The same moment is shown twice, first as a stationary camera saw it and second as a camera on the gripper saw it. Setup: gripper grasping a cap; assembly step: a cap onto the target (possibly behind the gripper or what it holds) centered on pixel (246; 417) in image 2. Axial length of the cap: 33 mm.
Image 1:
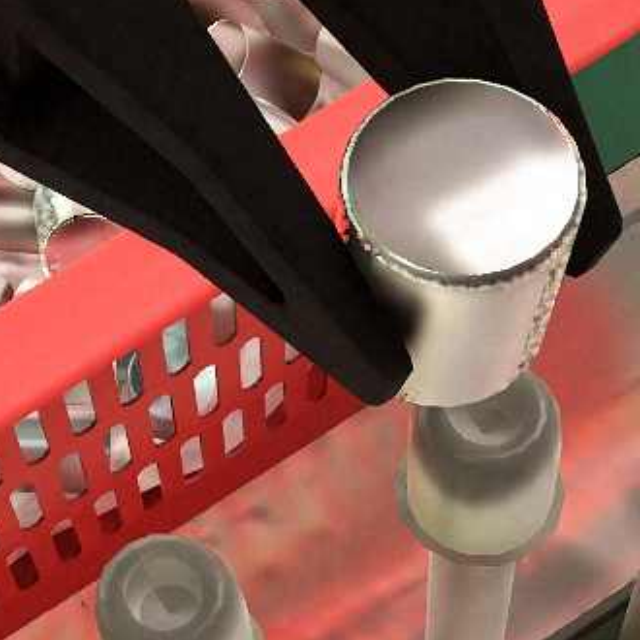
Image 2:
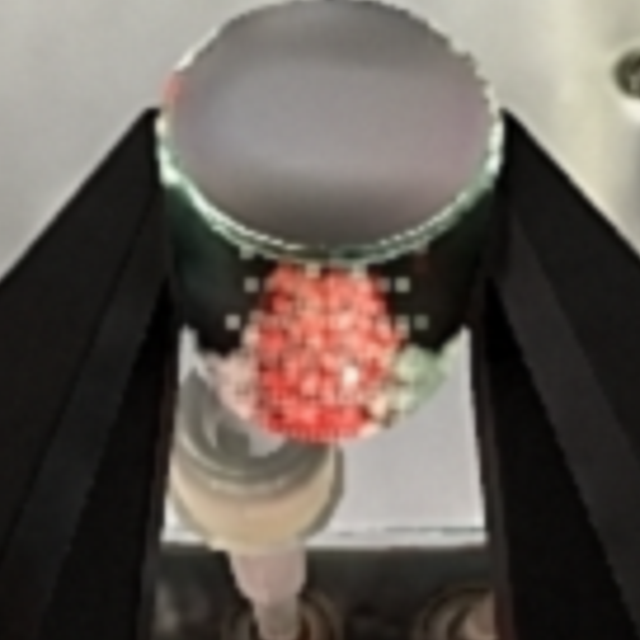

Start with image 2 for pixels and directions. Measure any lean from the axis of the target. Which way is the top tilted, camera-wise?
Away from the camera.
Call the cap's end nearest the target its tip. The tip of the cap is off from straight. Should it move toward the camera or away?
away
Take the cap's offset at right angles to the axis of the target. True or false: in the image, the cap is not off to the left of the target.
True
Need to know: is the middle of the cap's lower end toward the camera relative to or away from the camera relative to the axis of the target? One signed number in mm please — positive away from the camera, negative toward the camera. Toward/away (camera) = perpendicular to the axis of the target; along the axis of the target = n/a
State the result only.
-0.7
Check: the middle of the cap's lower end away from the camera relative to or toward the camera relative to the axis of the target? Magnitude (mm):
Toward, 0.7 mm
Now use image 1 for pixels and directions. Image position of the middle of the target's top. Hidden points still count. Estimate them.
[486, 408]
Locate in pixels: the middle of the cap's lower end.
[437, 308]
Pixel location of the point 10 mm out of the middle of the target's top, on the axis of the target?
[488, 373]
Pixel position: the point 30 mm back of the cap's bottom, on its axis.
[460, 186]
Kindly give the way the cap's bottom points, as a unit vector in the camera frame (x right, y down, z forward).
[0.12, 0.43, 0.89]
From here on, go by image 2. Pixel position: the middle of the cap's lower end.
[324, 317]
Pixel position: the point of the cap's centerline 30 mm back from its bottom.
[329, 131]
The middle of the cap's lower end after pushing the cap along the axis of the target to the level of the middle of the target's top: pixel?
[319, 420]
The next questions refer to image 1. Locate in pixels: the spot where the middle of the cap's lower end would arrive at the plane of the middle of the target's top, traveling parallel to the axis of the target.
[434, 440]
